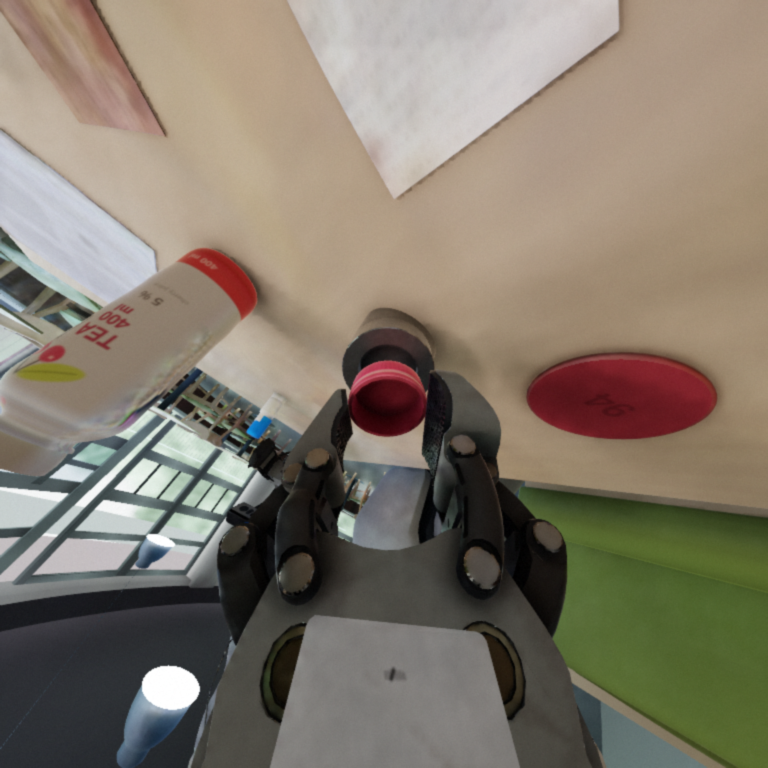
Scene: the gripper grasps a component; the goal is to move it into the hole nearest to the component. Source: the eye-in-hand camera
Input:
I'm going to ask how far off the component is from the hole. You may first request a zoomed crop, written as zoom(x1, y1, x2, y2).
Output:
zoom(290, 270, 460, 440)
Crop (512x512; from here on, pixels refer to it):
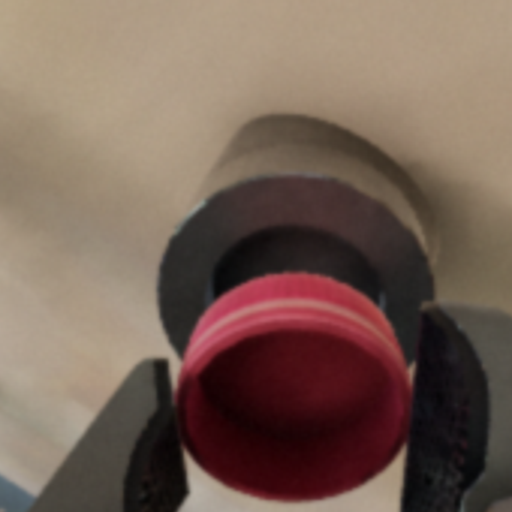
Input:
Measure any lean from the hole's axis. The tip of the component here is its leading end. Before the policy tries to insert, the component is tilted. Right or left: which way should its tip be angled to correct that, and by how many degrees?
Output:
Right, 4 degrees
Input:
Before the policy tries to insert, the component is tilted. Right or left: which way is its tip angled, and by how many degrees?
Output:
Left, 4 degrees
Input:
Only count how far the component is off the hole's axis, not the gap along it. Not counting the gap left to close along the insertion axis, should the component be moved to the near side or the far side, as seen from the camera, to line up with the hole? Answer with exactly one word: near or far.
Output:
far
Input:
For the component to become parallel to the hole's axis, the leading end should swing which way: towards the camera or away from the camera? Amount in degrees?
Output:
2° away
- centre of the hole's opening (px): [294, 307]
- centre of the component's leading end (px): [293, 359]
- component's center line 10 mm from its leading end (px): [293, 391]
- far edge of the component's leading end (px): [284, 436]
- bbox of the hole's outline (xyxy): [205, 224, 384, 380]
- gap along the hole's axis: 34 mm
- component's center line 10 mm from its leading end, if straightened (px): [290, 389]
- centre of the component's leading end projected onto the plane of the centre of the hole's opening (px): [300, 278]
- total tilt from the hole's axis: 5°
